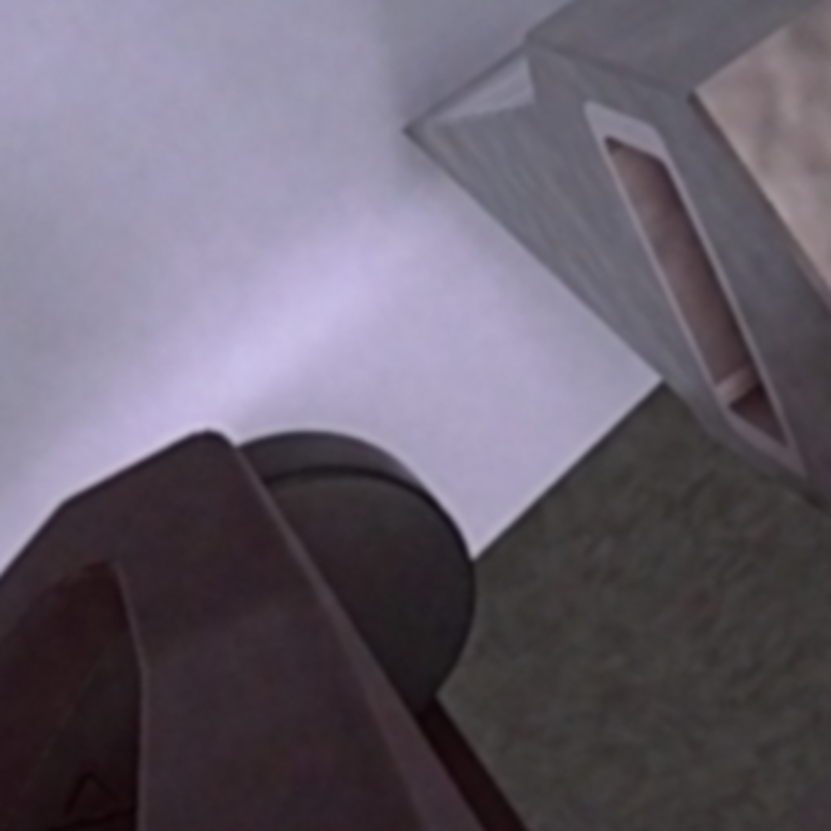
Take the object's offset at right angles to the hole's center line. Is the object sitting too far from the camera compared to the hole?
Yes

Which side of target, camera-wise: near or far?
Far.

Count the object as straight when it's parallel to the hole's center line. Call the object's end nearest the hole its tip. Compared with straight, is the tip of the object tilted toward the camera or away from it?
The tip is tilted 3° toward the camera.

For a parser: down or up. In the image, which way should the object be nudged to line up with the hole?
up

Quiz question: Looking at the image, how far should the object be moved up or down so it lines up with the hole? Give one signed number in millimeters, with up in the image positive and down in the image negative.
+1 mm

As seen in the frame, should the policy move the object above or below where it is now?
Above
